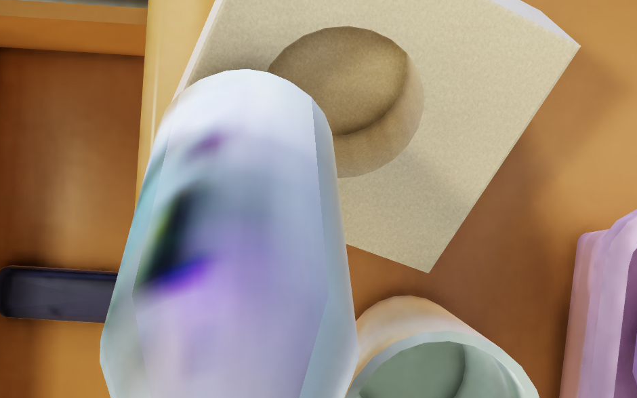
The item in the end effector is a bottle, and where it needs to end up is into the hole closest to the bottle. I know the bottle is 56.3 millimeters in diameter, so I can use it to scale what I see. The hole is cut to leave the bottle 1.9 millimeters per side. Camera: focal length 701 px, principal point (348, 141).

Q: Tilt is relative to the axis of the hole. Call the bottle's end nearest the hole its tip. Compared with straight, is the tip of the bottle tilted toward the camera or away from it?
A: The tip is tilted 5° toward the camera.
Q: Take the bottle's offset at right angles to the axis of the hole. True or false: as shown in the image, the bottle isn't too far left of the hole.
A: False
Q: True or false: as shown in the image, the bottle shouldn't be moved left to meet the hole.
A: True
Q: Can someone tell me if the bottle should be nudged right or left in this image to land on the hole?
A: It should be nudged right.
